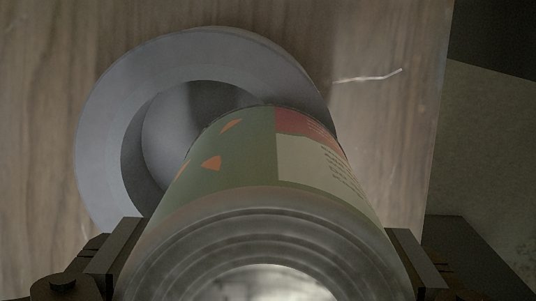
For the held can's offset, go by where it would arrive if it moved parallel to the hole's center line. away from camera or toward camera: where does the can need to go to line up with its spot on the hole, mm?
toward camera, 3 mm

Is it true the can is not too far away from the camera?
No

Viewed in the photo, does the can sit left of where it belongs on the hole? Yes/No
No

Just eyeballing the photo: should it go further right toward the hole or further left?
It should go further left.

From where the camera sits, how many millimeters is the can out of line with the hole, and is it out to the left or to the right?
24 mm, to the right
